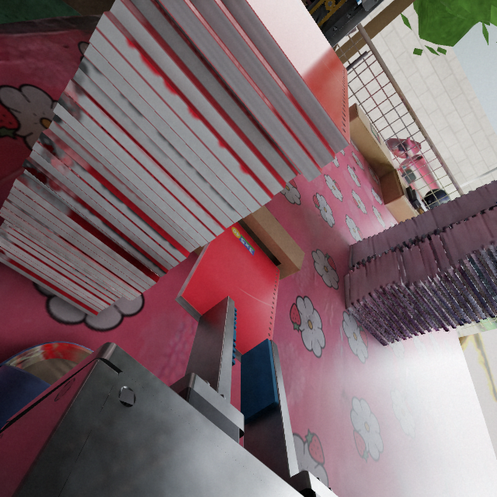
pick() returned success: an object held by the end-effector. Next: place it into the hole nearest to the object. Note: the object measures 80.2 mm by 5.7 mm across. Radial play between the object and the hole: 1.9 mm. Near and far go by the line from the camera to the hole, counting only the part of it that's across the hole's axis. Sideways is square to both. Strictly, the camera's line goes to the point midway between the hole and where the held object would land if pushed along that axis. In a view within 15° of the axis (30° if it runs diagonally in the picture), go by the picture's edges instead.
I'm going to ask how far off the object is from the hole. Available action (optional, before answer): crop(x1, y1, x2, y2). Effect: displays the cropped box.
crop(110, 150, 330, 370)
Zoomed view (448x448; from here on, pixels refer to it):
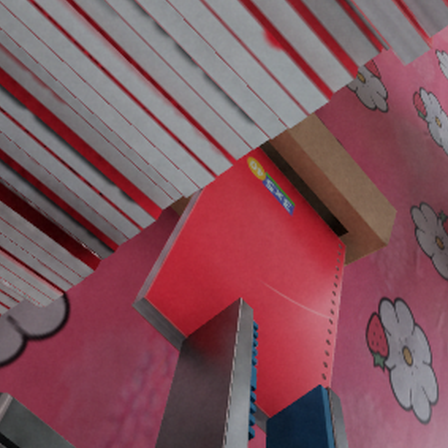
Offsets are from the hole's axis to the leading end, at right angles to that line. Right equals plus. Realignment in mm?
-5.0 mm
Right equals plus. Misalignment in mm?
5.0 mm
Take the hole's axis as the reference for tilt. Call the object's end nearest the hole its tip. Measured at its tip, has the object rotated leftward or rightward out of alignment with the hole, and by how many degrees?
Leftward, 5°
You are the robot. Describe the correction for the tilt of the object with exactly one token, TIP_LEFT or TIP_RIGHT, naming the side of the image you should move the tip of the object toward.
TIP_RIGHT
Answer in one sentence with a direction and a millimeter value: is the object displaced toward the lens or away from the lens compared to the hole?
It is displaced 5.1 mm away from the lens.
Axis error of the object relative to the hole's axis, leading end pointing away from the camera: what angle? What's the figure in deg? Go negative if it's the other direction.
+9
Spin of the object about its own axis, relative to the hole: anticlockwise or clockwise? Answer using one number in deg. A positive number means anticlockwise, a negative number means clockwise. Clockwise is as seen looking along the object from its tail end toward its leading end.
-1
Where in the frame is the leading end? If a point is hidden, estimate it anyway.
[289, 189]
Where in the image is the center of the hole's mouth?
[286, 173]
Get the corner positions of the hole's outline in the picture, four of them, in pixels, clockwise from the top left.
[219, 112], [233, 101], [348, 232], [334, 239]
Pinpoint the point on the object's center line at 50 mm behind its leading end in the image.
[273, 247]
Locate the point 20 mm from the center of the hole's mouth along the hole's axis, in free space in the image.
[273, 197]
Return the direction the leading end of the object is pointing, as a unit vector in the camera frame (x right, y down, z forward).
[0.15, -0.48, 0.86]
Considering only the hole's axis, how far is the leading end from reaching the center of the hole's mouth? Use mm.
3.2 mm
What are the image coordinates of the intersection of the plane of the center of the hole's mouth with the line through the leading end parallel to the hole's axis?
[291, 186]
